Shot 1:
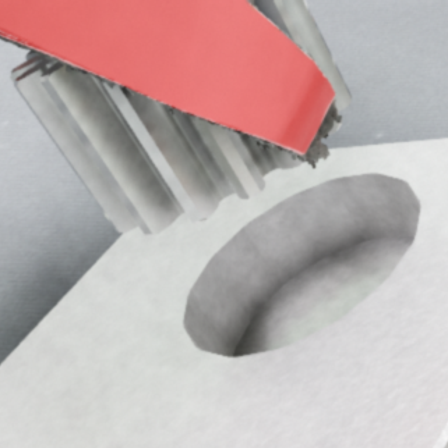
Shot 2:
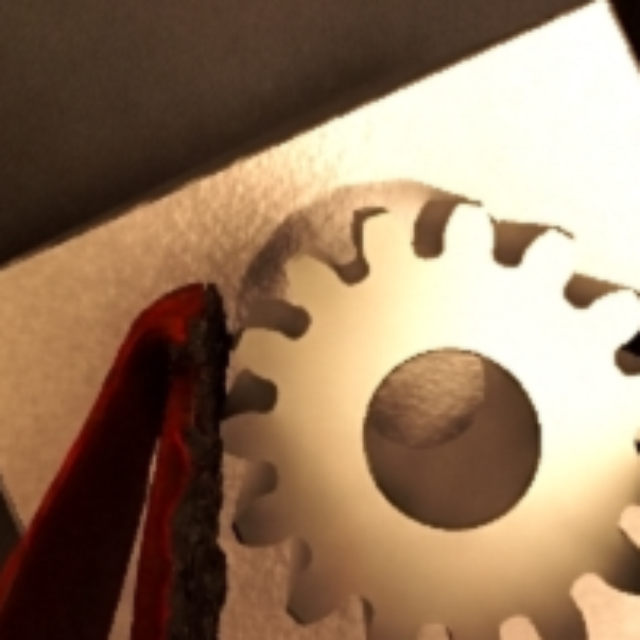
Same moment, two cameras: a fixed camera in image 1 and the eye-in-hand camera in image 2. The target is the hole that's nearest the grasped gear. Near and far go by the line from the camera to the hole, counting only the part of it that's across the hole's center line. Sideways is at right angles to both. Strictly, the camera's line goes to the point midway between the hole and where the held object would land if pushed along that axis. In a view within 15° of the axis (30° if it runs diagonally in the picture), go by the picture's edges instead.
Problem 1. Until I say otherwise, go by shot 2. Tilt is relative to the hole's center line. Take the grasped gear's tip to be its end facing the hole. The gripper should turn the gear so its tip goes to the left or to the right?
So the tip goes to the left.
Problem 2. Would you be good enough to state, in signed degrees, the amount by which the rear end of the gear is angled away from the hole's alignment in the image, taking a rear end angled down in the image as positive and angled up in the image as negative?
-4°
